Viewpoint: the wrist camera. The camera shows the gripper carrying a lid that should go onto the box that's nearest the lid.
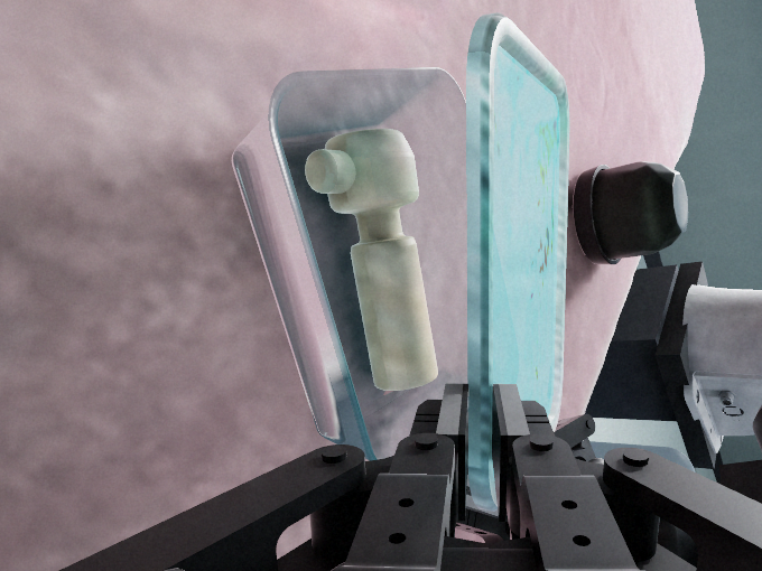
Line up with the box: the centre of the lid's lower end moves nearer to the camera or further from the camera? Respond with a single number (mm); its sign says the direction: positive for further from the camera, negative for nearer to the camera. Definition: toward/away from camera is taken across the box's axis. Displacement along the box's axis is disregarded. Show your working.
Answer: Leading end at (521, 269), box at (424, 261)
Gap along the axis ≈ 39.5 mm
Pushed straight on, it lands at (438, 280)
Its miss has a component of 10.9 px further from the camera
Scale that way ≈ 1.53 px/mm
Offset = 10.9 / 1.53 = 7.1 mm
Answer: -7.1
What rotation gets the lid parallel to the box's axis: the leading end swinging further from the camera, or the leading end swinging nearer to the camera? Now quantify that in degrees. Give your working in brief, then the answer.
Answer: If it were straight, the lid would be seen about 61° from end-on
It's seen about 75° from end-on
Its rear end leans 75 - 61 = 14° further from the camera, so its leading end points nearer to the camera
Answer: Further, 14°
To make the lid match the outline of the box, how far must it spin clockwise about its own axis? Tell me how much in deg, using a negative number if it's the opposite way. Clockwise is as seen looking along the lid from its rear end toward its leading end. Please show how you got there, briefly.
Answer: Across its leading end, its midline runs from (520, 463) to (522, 45)
Matched to the box, that would run from (527, 451) to (514, 37)
So it's rolled about 8° clockwise
Answer: -8
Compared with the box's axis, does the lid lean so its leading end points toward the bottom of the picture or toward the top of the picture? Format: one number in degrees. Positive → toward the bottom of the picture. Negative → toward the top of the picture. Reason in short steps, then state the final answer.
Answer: Leading end at (521, 269)
10 mm back along its center line: (548, 270)
If it were straight, that would be at (546, 266)
The difference has a component of 3.9 px toward the bottom of the picture
At about 2.77 px/mm, that's 3.9 / 2.77 = 1.4 mm
Its rear end leans asin(1.4 / 10) = 8° that way, so its leading end points toward the top of the picture
Answer: -8
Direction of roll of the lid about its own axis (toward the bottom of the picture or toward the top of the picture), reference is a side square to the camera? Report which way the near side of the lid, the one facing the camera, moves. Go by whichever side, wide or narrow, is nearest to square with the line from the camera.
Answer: Down
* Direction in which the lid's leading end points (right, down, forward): [-0.93, -0.05, 0.35]
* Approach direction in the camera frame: [-0.81, 0.04, 0.59]
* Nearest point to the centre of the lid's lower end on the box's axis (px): (509, 248)
